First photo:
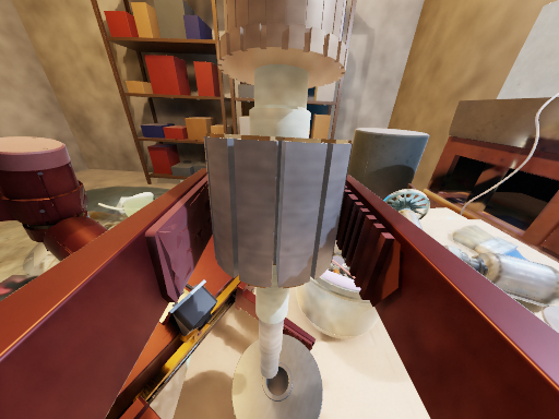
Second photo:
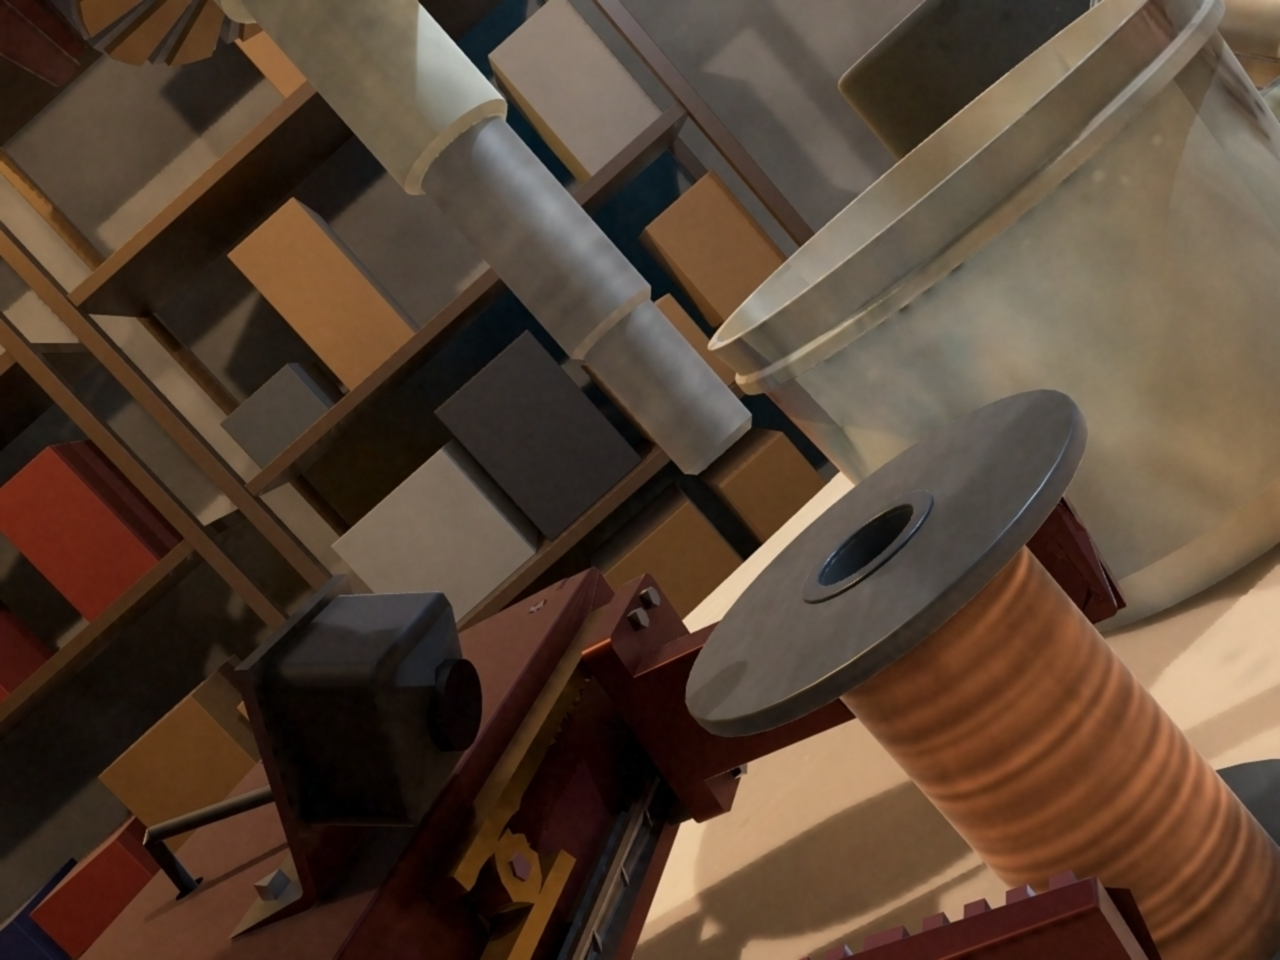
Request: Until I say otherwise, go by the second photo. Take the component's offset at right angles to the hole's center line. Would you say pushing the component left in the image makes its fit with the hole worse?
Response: Yes

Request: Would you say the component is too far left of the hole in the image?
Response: Yes

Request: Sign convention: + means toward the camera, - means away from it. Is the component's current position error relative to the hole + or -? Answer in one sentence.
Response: The error is +.

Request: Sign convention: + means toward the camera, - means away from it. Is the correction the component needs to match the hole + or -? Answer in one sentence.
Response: The correction is -.

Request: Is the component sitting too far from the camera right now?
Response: No

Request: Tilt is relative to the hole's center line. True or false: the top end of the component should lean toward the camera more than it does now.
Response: True

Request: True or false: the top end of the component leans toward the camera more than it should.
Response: False

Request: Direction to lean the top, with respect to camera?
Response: Toward the camera.
